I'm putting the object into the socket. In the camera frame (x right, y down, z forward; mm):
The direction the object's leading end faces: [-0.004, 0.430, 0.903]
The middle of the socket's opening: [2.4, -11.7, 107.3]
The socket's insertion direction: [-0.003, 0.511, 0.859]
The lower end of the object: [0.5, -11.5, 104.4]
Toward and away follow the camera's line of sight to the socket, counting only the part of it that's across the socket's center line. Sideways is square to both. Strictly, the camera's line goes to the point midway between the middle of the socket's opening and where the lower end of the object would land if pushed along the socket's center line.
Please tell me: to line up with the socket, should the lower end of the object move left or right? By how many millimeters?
1.9 mm right
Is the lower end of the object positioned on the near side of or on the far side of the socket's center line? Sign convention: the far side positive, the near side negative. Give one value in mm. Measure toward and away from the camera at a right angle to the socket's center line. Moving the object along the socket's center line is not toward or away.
-1.7
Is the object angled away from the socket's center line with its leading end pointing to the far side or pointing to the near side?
far side
